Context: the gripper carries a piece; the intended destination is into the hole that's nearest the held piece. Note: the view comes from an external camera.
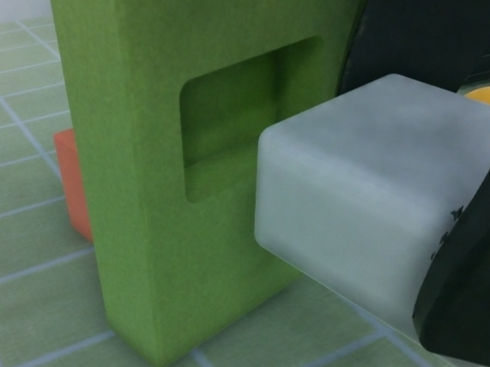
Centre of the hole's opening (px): x=257, y=117
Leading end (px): x=320, y=153
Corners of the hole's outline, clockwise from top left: x=177, y=83, x=325, y=31, x=317, y=143, x=186, y=208
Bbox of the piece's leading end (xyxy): [249, 70, 387, 240]
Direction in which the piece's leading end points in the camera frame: [-0.67, -0.44, 0.60]
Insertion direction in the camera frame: [-0.67, -0.40, 0.62]
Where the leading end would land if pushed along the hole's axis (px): x=262, y=130
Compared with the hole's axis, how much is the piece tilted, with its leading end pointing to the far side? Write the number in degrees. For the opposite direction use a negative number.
-0.8
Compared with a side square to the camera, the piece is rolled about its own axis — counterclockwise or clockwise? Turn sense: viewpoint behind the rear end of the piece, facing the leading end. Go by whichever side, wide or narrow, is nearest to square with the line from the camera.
Counterclockwise
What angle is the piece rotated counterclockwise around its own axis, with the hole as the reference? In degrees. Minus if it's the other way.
-0.2
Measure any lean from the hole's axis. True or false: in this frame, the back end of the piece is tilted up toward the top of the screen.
False
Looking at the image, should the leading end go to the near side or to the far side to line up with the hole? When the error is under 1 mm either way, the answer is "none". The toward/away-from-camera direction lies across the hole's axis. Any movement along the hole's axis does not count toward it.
Near side
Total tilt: 2.5°
